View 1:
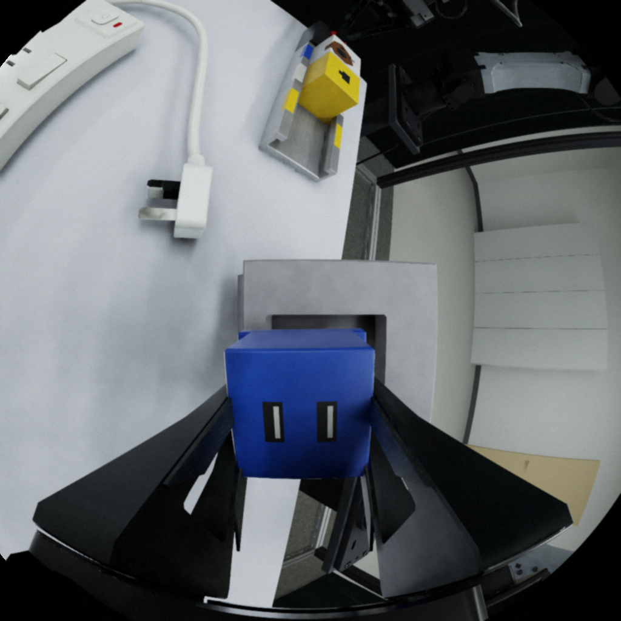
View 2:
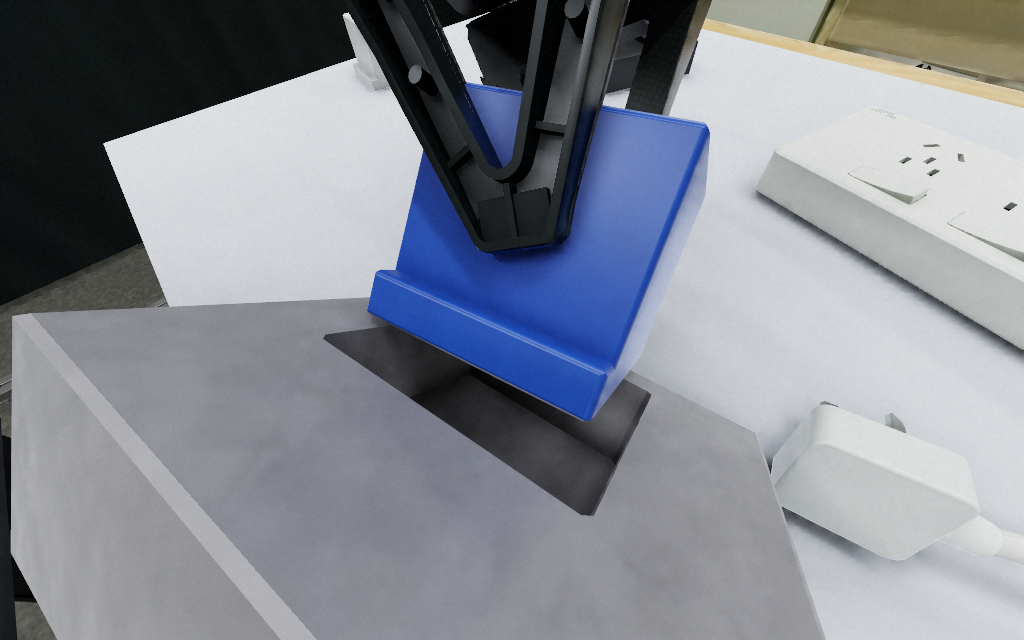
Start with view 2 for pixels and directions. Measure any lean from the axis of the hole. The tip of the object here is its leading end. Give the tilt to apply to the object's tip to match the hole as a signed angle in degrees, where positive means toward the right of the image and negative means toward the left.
-3°
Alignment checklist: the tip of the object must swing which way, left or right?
left
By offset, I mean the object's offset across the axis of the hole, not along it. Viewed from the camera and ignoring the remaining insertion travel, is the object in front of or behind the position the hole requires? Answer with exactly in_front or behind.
behind
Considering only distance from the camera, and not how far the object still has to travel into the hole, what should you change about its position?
Move it closer to the camera
